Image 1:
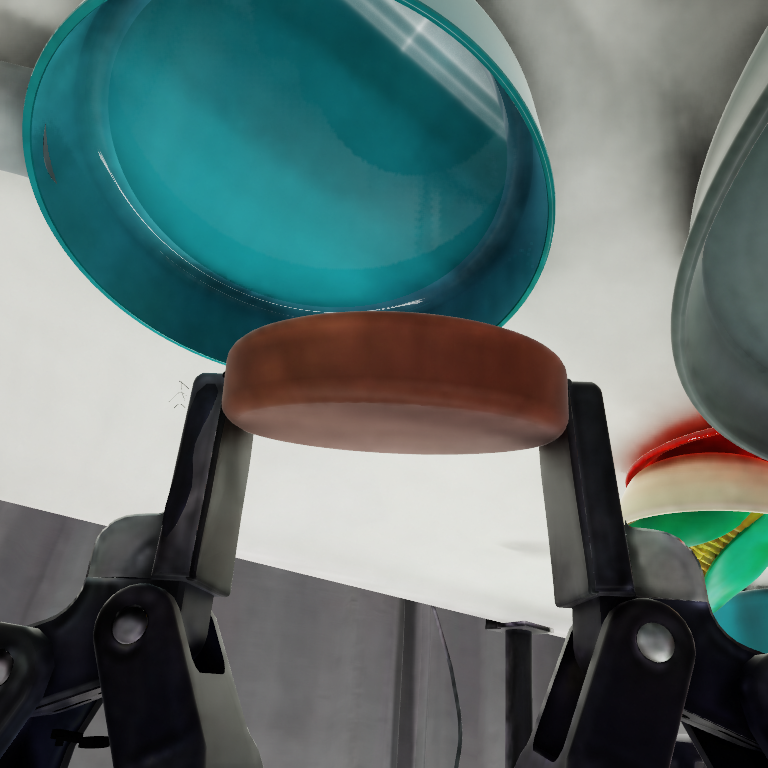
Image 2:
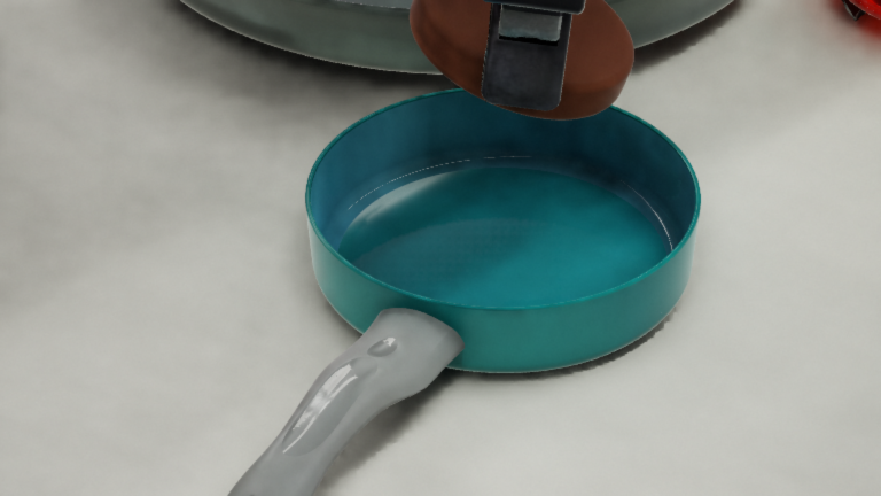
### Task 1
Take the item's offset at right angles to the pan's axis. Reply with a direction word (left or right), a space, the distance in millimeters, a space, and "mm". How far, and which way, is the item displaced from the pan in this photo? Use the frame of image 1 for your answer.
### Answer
right 24 mm
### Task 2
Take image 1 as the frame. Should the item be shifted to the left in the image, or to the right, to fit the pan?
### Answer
It should be shifted to the left.
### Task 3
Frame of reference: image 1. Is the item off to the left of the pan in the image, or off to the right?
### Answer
It's off to the right.
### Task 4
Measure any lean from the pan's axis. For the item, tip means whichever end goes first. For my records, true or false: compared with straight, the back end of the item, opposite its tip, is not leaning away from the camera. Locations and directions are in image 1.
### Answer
False
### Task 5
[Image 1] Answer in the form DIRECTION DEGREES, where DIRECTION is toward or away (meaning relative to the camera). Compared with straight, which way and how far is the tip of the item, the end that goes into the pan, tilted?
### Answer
toward 19
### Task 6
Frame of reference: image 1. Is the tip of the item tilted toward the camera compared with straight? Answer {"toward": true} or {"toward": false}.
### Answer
{"toward": true}
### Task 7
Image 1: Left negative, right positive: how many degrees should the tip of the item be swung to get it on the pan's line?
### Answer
3°
